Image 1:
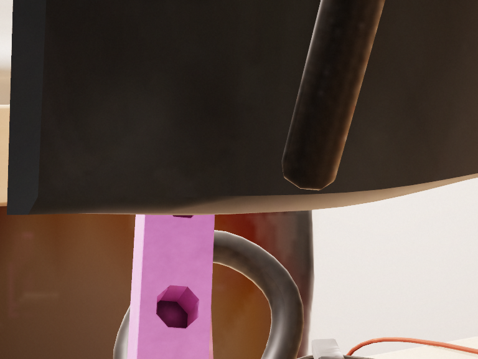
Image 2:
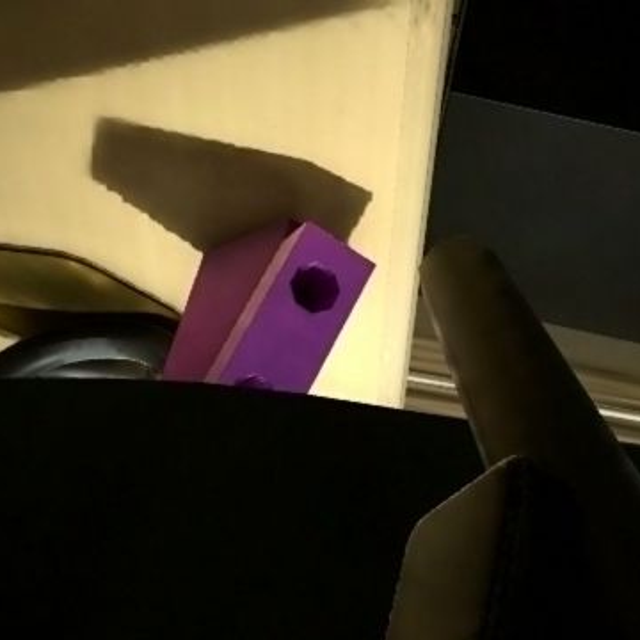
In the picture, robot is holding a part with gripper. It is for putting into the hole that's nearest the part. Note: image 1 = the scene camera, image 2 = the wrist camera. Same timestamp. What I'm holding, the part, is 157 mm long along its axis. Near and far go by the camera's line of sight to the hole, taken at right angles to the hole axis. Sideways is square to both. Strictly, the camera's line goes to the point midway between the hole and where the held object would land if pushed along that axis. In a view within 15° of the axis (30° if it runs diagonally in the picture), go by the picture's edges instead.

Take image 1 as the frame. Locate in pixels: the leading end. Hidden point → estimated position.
(306, 175)
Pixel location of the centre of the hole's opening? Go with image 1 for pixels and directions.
(177, 306)
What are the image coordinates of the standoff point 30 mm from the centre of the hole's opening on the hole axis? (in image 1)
(190, 289)
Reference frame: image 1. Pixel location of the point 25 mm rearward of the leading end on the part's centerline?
(326, 99)
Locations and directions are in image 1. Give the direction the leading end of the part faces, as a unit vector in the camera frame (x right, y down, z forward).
[-0.17, 0.77, 0.61]
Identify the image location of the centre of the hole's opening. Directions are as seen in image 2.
(252, 401)
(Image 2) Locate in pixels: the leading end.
(457, 272)
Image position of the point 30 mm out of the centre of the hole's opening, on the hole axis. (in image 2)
(279, 389)
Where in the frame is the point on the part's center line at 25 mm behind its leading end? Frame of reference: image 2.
(479, 316)
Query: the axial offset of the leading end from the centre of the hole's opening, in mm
167
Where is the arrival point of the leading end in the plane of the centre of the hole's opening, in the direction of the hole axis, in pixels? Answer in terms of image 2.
(231, 388)
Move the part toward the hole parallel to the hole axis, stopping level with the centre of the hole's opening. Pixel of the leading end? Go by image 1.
(198, 308)
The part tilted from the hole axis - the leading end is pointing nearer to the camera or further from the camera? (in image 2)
further
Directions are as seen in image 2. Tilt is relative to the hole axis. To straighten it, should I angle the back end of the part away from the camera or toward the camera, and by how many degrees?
Away from the camera, 28 degrees
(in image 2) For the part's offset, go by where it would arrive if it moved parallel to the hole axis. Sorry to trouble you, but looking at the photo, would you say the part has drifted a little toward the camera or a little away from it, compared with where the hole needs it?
toward
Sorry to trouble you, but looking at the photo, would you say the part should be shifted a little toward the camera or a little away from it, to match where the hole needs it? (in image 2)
away
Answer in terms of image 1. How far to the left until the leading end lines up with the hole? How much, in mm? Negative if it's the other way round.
8
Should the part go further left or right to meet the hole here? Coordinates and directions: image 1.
left
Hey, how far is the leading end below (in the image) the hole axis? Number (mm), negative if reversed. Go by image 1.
0
